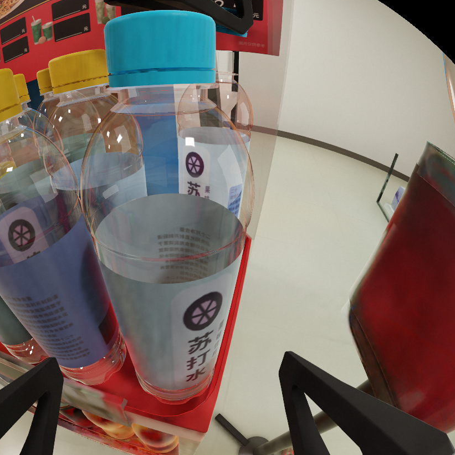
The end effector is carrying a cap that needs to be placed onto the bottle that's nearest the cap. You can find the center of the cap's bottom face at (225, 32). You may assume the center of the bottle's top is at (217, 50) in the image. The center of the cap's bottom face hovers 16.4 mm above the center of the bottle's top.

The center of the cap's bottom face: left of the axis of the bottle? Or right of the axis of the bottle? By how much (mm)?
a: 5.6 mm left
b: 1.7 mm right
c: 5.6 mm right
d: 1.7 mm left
c

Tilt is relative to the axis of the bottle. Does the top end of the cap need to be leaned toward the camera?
No

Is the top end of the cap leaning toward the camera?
Yes

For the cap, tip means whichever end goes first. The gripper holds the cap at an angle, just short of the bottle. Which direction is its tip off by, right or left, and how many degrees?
Left, 8 degrees

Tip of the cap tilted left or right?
Left

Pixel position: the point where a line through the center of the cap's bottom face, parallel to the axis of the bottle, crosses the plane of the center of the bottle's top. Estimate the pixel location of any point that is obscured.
(225, 51)

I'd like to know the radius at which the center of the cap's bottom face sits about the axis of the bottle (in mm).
5.6
